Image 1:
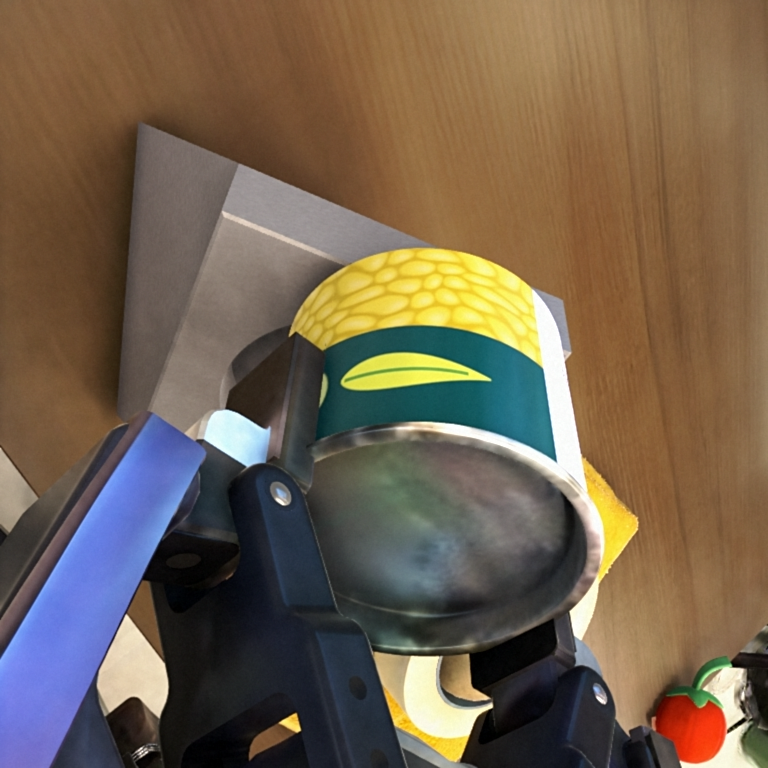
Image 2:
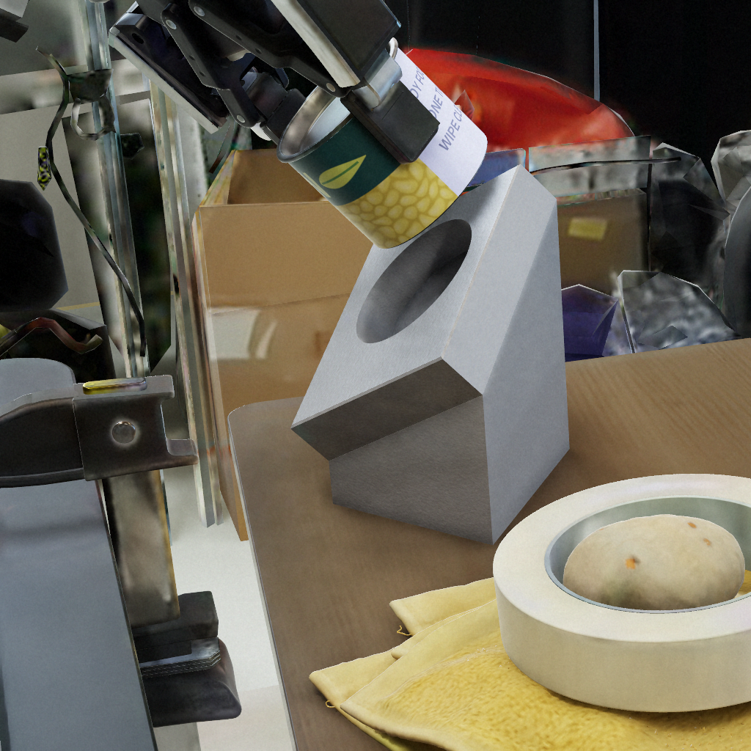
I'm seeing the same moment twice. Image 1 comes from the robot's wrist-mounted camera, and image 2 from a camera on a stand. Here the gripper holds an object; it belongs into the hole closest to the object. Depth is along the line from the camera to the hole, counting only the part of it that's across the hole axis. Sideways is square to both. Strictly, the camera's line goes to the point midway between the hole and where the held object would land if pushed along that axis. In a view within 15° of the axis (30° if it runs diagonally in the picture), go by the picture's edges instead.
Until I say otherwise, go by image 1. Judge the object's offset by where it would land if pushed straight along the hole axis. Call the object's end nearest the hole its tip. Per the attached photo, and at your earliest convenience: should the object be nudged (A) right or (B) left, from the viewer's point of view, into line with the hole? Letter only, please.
B
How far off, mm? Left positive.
-19.9 mm
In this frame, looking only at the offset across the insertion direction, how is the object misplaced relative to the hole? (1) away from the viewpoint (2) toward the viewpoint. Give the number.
2
